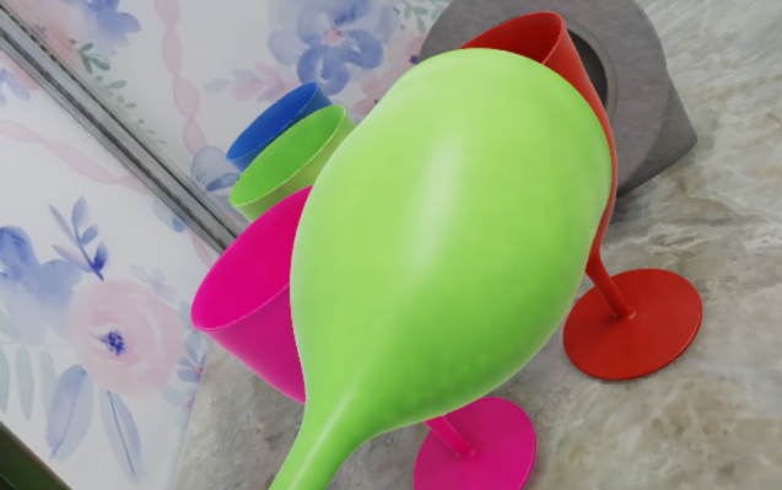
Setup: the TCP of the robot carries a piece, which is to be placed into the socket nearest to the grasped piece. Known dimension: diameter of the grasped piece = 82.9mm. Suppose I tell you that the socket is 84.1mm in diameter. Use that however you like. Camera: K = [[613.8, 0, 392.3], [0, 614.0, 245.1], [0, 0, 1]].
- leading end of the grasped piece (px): (482, 171)
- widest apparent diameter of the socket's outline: 150 px
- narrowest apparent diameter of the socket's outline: 143 px
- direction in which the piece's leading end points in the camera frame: [0.37, -0.54, 0.76]
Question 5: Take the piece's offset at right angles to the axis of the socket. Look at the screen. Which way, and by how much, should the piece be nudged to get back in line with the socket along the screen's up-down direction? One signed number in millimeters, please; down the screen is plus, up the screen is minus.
-4.4 mm
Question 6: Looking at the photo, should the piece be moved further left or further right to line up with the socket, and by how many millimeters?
Further right, 2.7 mm
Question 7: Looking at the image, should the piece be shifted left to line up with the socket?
No
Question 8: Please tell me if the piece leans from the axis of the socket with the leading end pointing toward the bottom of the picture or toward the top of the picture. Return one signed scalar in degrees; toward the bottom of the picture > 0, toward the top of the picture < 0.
-14.3
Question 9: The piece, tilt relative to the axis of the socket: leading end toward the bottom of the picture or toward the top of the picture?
up
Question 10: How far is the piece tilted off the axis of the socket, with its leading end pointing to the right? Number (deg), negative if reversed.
+5.7
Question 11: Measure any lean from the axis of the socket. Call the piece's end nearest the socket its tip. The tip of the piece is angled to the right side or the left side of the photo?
It is angled to the right side.
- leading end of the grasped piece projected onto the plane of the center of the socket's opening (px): (526, 106)
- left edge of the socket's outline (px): (461, 96)
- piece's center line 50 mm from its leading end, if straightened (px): (453, 213)
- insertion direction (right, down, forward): [0.28, -0.33, 0.90]
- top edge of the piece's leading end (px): (480, 47)
